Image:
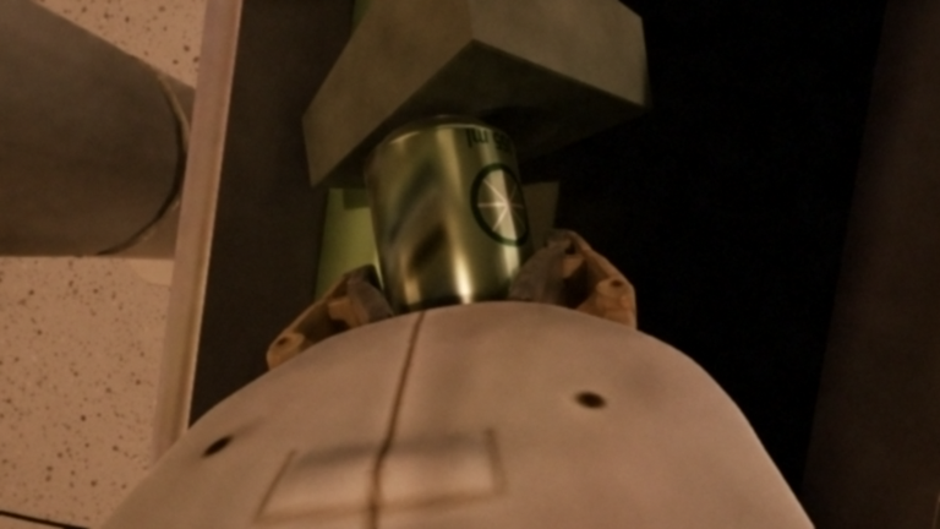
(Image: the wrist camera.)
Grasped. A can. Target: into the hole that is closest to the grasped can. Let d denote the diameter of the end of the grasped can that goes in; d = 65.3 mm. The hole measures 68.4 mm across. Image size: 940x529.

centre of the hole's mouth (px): (489, 138)
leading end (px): (436, 143)
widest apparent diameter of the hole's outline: 143 px
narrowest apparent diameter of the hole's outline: 49 px
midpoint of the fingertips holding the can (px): (462, 259)
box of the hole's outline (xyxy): [419, 106, 560, 160]
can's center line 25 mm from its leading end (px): (446, 198)
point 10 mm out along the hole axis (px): (492, 158)
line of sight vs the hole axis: 71 deg
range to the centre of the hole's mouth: 18.0 cm
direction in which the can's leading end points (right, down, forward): [-0.18, -0.98, 0.08]
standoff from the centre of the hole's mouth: 4.8 mm
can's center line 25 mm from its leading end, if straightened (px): (444, 199)
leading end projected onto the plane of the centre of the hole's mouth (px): (435, 132)
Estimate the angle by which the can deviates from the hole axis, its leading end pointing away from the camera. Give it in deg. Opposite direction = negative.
5
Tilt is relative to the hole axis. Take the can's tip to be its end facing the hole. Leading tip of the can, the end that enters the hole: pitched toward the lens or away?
Away
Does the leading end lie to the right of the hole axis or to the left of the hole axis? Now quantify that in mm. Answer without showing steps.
left, 24.7 mm
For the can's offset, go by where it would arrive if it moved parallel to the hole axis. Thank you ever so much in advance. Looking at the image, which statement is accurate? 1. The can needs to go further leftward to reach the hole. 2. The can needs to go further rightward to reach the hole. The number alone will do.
2
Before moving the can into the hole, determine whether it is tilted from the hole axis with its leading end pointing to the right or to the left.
left
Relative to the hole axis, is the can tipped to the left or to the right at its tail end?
right
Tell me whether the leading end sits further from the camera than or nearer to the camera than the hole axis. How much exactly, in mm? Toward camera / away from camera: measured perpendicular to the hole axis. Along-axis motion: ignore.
nearer, 18.1 mm
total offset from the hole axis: 30.6 mm
